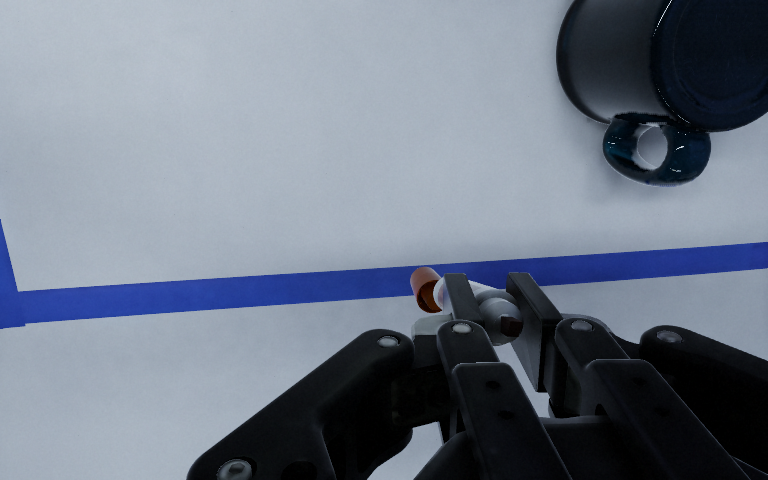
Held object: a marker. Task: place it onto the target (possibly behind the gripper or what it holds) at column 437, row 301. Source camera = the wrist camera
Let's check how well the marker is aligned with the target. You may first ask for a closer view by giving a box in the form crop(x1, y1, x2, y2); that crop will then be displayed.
crop(400, 260, 500, 360)
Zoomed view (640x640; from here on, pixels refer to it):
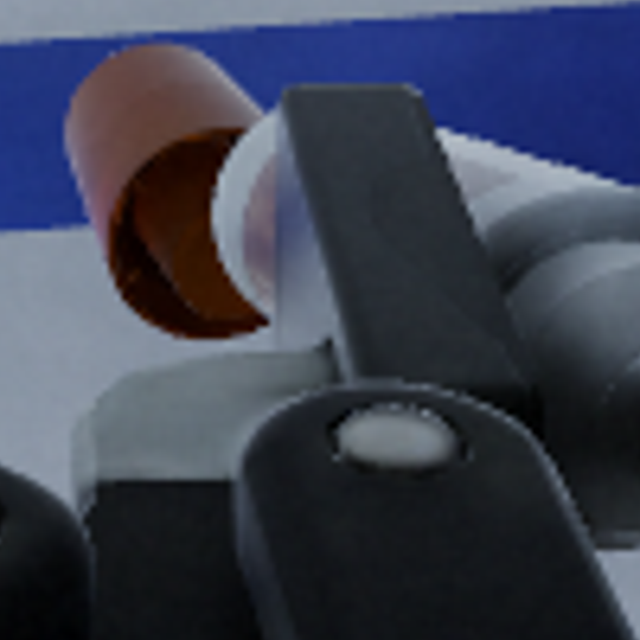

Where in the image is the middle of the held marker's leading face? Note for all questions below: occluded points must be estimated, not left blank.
[329, 215]

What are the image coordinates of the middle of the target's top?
[237, 265]

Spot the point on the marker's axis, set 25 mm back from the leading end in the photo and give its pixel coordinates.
[383, 245]

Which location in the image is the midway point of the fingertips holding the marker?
[538, 263]

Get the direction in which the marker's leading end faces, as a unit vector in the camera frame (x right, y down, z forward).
[-0.01, 0.02, 1.00]

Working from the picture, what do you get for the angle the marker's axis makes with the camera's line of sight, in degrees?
9

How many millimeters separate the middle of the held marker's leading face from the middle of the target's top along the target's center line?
5 mm

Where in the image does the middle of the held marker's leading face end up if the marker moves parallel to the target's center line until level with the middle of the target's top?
[312, 189]

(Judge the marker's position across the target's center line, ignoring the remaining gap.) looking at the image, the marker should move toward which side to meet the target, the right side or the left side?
the left side

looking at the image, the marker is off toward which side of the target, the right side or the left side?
the right side

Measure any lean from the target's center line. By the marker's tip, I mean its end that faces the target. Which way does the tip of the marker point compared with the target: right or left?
Right

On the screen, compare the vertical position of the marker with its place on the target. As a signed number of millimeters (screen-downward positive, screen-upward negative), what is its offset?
-6 mm

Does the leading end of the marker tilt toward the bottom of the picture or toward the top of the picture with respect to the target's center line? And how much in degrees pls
20° down

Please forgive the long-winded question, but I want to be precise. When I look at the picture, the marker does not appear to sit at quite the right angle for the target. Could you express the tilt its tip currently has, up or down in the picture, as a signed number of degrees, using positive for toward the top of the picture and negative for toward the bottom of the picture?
-20°
